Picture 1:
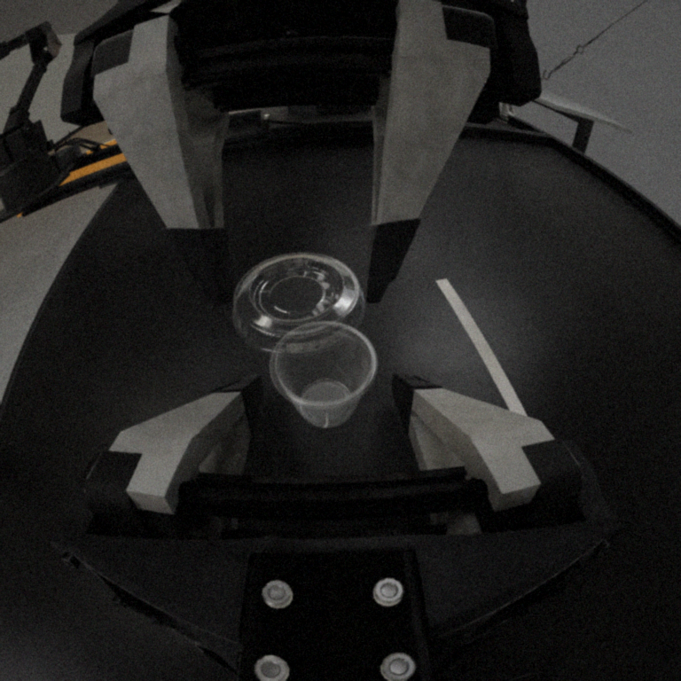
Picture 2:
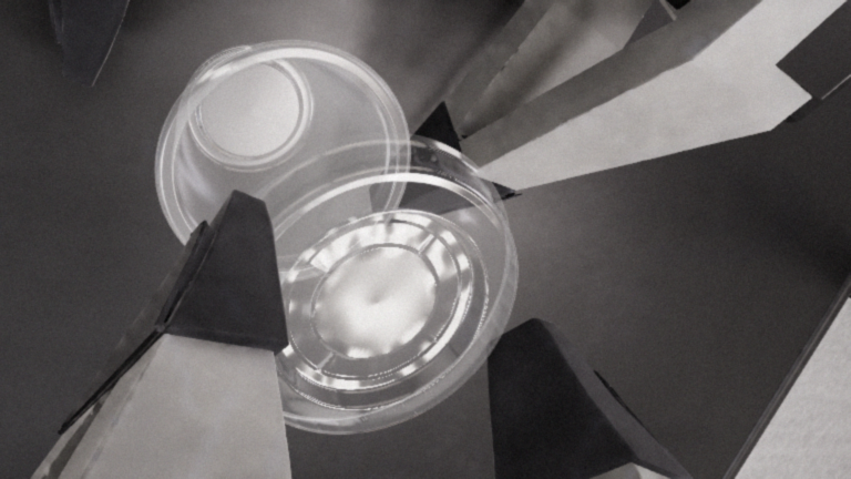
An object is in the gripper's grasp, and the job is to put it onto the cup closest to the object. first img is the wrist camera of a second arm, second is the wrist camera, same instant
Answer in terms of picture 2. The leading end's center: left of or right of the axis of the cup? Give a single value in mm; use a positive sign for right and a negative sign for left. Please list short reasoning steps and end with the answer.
Leading end at (366, 287), cup at (292, 172)
Gap along the axis ≈ 26.8 mm
Pushed straight on, it lands at (316, 212)
Its miss has a component of 20.5 px right
Scale that way ≈ 5.71 px/mm
Offset = 20.5 / 5.71 = 3.6 mm
=> 3.6
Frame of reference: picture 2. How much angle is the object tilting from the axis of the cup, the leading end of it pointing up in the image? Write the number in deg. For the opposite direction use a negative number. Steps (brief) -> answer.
Leading end at (366, 287)
10 mm back along its center line: (389, 323)
If it were straight, that would be at (390, 323)
The difference has a component of 0.3 px up in the image
At about 6.01 px/mm, that's 0.3 / 6.01 = 0.0 mm
Its back end leans asin(0.0 / 10) = 0° that way
=> 0
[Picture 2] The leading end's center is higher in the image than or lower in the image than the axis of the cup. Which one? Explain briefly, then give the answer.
Leading end at (366, 287), cup at (292, 172)
Gap along the axis ≈ 26.8 mm
Pushed straight on, it lands at (316, 212)
Its miss has a component of 43.3 px down in the image
Scale that way ≈ 5.25 px/mm
Offset = 43.3 / 5.25 = 8.2 mm
=> lower
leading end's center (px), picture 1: (298, 303)
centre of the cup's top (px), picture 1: (323, 359)
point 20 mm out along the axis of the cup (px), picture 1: (320, 325)
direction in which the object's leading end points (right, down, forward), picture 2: [-0.38, -0.44, 0.81]
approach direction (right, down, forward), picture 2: [-0.39, -0.44, 0.81]
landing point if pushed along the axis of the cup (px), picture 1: (304, 350)
